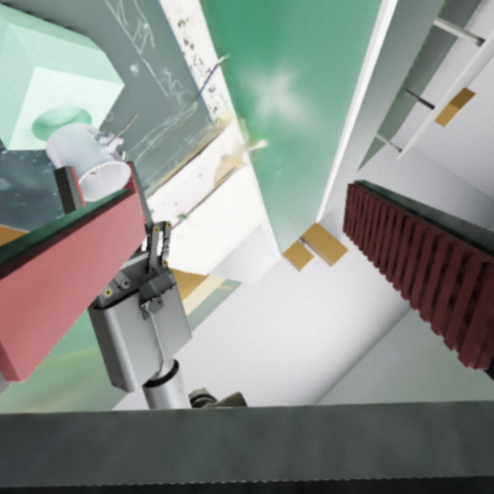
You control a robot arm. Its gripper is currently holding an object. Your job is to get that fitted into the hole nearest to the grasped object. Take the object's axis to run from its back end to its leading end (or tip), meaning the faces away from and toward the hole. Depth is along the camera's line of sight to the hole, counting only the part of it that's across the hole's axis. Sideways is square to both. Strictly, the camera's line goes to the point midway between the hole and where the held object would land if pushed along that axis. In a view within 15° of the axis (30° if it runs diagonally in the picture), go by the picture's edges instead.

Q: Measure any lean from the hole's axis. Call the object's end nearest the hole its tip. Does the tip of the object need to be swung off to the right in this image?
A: Yes.

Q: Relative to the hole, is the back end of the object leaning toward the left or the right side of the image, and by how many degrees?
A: Toward the right side, 5 degrees

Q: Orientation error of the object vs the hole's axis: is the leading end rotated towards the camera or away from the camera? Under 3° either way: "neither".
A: Away

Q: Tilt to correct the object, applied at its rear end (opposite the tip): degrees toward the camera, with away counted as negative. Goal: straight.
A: -10°
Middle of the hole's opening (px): (63, 125)
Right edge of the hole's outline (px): (91, 116)
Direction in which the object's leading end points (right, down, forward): [-0.65, -0.75, 0.14]
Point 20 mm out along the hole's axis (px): (73, 141)
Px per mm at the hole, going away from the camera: 0.6
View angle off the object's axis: 49°
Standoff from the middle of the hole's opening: 23.3 mm
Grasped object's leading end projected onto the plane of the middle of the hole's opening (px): (63, 125)
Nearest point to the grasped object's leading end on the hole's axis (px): (75, 144)
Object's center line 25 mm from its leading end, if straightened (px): (88, 164)
